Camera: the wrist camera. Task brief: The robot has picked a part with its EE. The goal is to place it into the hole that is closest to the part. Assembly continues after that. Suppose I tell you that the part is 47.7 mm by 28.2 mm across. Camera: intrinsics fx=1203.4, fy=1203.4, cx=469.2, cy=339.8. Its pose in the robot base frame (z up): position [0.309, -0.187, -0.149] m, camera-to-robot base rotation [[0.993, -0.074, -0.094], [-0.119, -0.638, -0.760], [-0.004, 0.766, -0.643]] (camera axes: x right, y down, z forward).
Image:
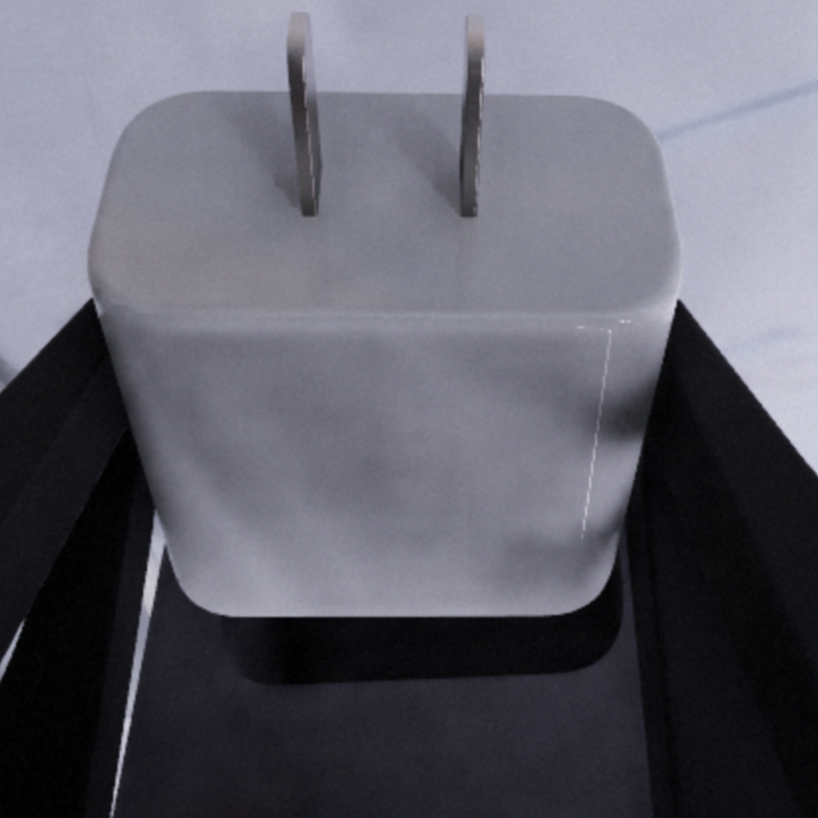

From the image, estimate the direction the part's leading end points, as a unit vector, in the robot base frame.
[-0.15, -0.99, 0.02]
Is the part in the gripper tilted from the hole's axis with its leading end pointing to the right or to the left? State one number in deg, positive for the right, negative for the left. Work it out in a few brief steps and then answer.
Leading end at [396, 513]
50 mm back along its center line: [389, 178]
If it were straight, that would be at [302, 187]
The difference has a component of 86.2 px to the right
At about 12.33 px/mm, that's 86.2 / 12.33 = 7.0 mm
Its rear end leans asin(7.0 / 50) = 8° that way, so its leading end points to the left
So: -8
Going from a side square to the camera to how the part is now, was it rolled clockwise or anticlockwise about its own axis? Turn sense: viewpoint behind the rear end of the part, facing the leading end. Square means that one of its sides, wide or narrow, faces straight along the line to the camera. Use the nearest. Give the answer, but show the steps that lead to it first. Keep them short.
Across its leading end, its midline runs from [187, 513] to [602, 513]
Square to the camera, that would run from [186, 519] to [601, 507]
So it's rolled about 2° clockwise
So: Clockwise
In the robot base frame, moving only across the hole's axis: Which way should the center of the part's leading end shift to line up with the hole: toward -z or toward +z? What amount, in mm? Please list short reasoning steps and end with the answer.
Move to the right ≈ 1.2 mm, along [0.96, -0.01, -0.27]
Move away from the viewer ≈ 4.8 mm, along [-0.27, 0.00, -0.96]
z: 1.2 × -0.27 + 4.8 × -0.96 = -4.9 mm
So: 4.9 mm -z
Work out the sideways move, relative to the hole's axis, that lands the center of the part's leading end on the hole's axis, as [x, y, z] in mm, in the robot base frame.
[-0.1, 0.0, -4.9]
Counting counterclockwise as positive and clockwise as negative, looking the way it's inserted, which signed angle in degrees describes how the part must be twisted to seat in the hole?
-2°
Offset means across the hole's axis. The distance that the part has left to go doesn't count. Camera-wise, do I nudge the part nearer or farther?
farther
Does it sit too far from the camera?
No.
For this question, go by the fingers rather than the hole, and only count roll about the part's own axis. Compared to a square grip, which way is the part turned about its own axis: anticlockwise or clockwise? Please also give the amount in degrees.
1° anticlockwise
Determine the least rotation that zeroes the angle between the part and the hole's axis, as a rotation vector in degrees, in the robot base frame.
[1, 0, 8]
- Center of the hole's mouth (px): [421, 564]
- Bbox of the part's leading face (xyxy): [170, 417, 614, 624]
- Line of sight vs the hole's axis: 31°
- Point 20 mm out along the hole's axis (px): [397, 478]
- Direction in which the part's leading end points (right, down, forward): [-0.03, 0.65, 0.75]
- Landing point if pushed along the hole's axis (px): [420, 599]
